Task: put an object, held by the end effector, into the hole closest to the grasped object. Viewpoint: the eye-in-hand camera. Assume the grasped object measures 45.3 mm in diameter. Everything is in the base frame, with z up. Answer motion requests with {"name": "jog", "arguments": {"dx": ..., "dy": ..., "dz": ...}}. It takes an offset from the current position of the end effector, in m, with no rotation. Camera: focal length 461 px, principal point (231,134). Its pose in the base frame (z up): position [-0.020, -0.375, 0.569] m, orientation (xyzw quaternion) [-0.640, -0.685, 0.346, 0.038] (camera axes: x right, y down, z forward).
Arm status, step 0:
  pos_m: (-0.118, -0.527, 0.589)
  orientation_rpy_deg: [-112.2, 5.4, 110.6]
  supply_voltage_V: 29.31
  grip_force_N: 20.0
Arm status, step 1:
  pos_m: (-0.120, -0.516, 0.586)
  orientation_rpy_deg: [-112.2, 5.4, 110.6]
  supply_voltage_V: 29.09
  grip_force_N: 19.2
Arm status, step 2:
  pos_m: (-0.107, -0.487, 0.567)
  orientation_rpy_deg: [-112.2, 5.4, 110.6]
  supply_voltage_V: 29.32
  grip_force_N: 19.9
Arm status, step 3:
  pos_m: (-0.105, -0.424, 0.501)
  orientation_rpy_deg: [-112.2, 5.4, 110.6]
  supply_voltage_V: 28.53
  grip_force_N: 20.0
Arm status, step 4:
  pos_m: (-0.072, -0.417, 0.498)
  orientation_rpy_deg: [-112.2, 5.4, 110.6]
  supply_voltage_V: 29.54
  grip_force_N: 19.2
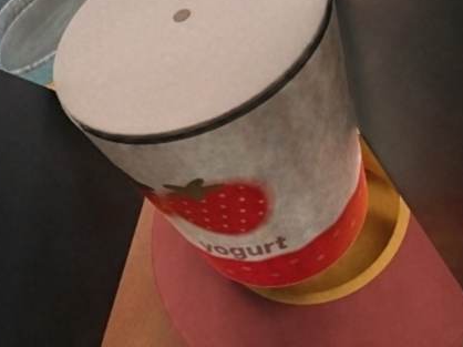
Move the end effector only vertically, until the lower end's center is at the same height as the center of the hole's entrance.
{"name": "jog", "arguments": {"dx": 0.000, "dy": 0.000, "dz": -0.008}}

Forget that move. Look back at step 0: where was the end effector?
(-0.118, -0.527, 0.589)

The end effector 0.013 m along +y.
{"name": "jog", "arguments": {"dx": 0.000, "dy": 0.013, "dz": 0.000}}
